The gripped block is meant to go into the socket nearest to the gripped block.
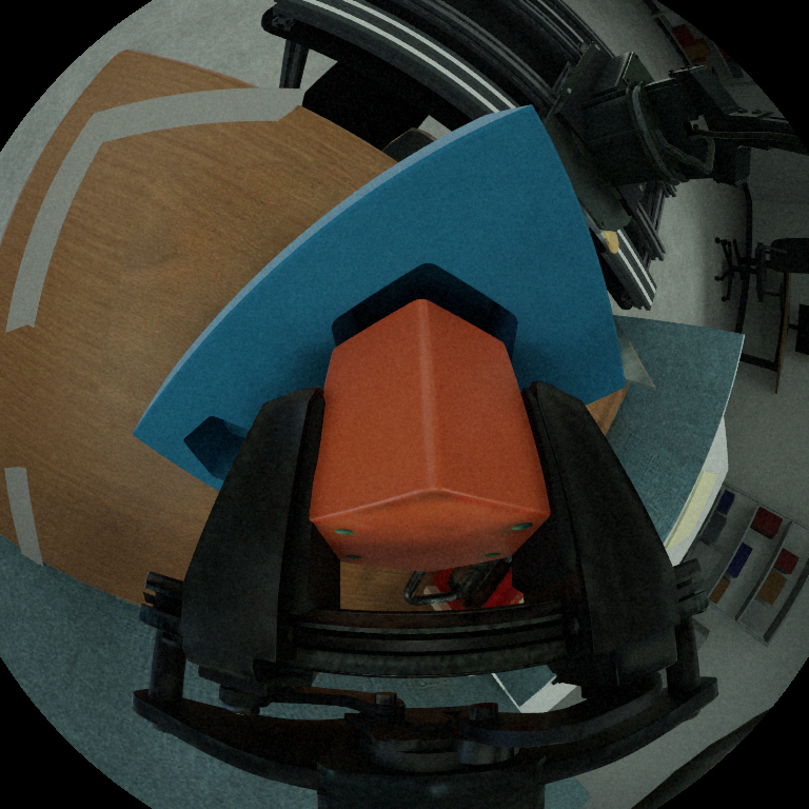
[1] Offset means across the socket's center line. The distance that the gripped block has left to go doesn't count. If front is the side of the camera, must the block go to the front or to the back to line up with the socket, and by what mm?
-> To the front, 4 mm.

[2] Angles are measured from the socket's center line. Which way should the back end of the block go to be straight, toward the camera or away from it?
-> Toward the camera, by 3.5°.

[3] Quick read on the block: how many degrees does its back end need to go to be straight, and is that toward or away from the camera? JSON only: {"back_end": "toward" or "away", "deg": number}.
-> {"back_end": "toward", "deg": 3.5}

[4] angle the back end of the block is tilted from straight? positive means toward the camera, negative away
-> -3.5°

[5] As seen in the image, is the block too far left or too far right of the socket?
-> Too far left

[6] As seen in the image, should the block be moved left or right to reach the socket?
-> Right
